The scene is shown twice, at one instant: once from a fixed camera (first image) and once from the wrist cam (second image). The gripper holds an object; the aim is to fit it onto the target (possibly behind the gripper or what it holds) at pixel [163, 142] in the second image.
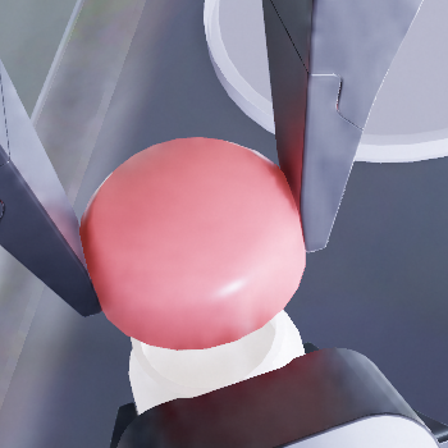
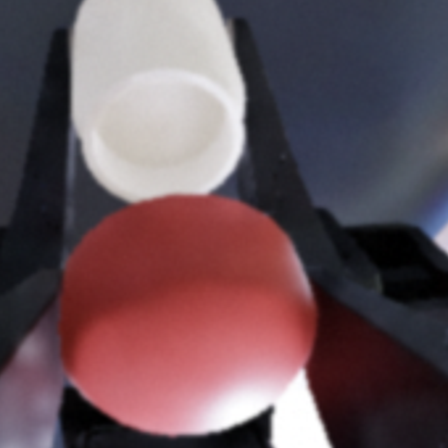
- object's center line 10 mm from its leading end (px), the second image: x=188, y=337
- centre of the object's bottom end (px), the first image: x=197, y=261
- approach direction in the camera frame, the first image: [0.15, 0.62, 0.77]
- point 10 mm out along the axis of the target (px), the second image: x=167, y=170
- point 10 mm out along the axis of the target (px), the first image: x=201, y=302
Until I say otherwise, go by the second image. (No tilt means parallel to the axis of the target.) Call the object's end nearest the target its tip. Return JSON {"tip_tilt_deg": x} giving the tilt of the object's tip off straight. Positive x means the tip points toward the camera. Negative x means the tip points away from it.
{"tip_tilt_deg": -6}
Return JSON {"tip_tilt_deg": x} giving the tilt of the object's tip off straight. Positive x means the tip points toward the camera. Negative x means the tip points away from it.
{"tip_tilt_deg": -6}
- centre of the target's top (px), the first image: x=207, y=327
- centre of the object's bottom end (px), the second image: x=182, y=296
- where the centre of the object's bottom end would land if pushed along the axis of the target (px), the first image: x=220, y=355
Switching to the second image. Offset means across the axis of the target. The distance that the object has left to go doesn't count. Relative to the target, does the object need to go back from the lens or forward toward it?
Forward toward the lens, 7.8 mm.
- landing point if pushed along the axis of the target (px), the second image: x=166, y=172
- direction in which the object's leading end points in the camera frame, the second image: [-0.06, -0.57, 0.82]
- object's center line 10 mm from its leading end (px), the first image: x=189, y=227
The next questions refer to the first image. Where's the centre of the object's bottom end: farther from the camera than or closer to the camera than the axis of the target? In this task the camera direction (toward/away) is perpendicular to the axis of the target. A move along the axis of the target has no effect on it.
closer
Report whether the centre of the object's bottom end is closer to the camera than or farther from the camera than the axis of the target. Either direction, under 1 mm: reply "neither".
closer
